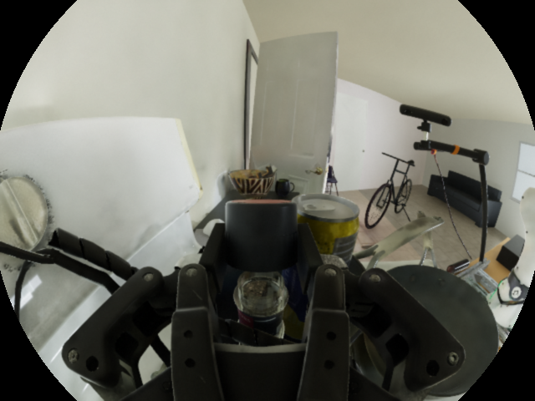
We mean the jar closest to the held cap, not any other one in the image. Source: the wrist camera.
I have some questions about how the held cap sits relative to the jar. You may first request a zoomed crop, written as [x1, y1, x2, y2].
[170, 170, 340, 340]
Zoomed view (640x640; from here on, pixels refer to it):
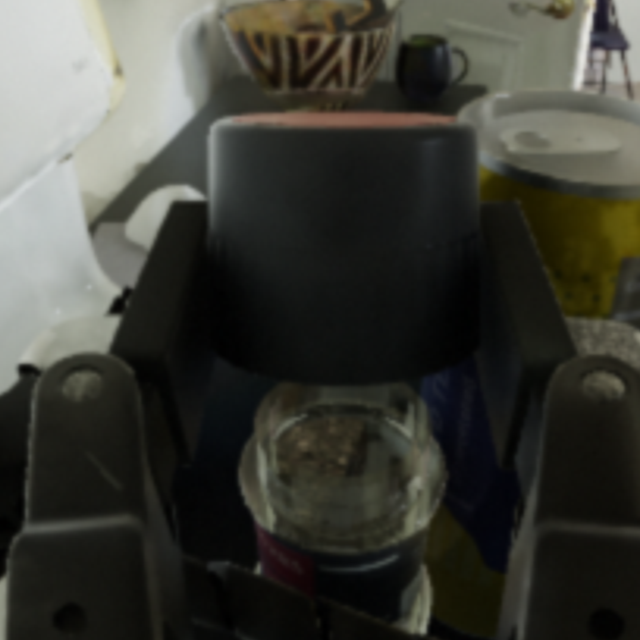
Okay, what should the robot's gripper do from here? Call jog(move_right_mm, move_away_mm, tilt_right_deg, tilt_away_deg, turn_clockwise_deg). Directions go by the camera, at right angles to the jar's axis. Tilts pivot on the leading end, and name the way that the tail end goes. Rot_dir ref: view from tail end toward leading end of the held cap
jog(-0.1, 5.8, 1, -17, 0)
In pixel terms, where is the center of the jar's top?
(343, 421)
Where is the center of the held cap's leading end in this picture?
(344, 330)
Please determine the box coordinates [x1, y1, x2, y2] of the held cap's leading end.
[205, 290, 483, 388]
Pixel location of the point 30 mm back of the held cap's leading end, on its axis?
(344, 143)
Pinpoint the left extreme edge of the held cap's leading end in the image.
(207, 327)
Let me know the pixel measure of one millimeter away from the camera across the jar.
3.7
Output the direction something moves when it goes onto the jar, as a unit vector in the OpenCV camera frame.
[-0.02, 0.94, 0.34]
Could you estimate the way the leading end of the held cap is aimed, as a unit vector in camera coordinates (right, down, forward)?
[0.00, 1.00, 0.06]
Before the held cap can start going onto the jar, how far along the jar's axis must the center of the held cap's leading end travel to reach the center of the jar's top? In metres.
0.0264 m
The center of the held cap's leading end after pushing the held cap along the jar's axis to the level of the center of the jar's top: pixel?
(343, 443)
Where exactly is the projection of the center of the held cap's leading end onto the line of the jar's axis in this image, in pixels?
(344, 309)
